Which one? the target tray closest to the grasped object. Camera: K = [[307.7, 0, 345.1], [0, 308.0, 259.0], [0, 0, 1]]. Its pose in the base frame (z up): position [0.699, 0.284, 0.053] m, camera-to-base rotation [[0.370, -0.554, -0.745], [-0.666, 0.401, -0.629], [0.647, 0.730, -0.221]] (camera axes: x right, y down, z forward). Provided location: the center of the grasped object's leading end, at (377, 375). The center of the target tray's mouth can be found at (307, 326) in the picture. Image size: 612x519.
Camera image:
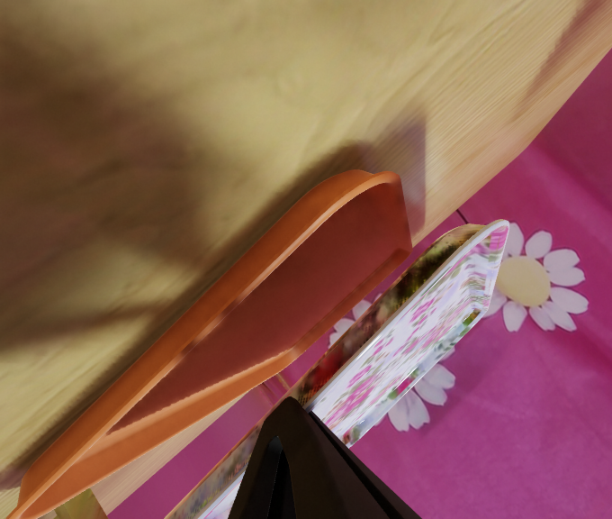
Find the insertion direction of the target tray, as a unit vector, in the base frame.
[0.00, 0.00, -1.00]

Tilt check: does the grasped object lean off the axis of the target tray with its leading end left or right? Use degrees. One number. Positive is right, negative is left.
0

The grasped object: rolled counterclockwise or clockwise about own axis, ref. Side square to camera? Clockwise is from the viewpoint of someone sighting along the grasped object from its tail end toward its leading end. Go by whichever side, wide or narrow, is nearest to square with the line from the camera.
counterclockwise

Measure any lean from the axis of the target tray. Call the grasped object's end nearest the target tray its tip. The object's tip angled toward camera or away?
away

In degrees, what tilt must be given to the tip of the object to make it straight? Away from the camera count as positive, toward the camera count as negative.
-15°

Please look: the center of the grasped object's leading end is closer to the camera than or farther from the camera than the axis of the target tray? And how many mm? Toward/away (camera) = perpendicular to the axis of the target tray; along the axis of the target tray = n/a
Hard to tell from this view: probably between 11.0 mm closer and 13.0 mm farther. A closer look or another angle would help.

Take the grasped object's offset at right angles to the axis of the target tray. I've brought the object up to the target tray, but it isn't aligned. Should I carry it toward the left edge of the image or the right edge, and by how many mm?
The left edge, 18.2 mm

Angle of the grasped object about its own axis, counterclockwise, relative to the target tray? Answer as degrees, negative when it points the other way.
-2

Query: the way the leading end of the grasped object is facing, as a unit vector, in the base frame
[-0.23, -0.13, -0.97]
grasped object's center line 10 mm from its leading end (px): (386, 386)
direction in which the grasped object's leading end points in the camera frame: [-0.62, -0.63, 0.46]
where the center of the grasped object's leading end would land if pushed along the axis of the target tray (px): (325, 312)
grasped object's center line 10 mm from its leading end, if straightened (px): (386, 386)
